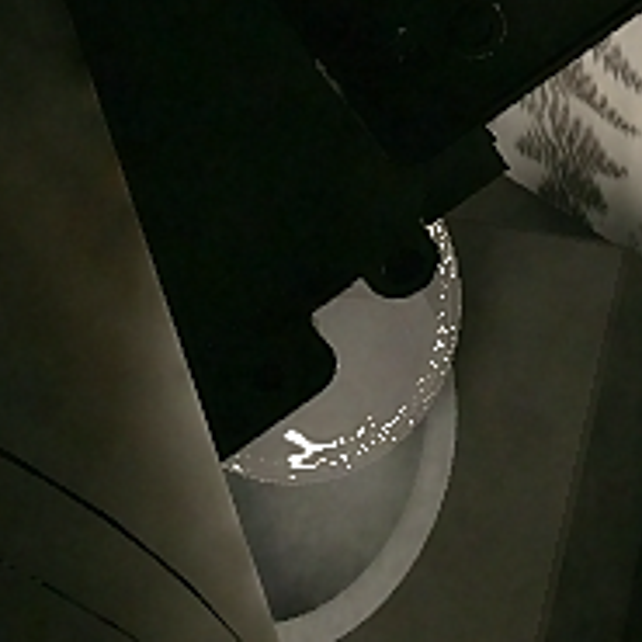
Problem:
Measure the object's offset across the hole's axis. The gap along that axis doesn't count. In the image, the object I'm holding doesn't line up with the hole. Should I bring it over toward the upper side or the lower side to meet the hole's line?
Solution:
lower

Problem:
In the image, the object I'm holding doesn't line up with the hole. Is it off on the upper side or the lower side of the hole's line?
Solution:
upper

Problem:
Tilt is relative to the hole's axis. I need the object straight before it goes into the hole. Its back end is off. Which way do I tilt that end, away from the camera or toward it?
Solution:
Away from the camera.
